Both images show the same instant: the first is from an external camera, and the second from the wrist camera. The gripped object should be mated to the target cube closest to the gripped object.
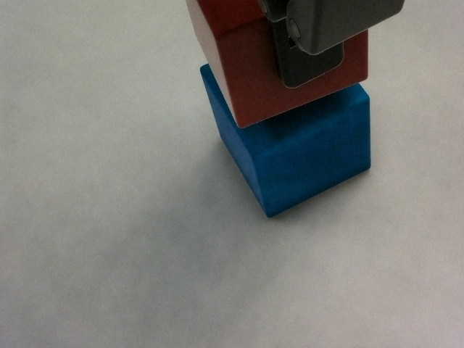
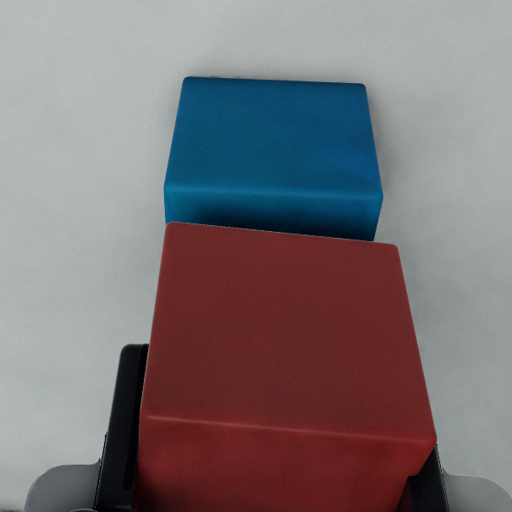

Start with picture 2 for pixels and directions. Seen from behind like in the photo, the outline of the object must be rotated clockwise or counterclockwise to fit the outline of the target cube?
counterclockwise
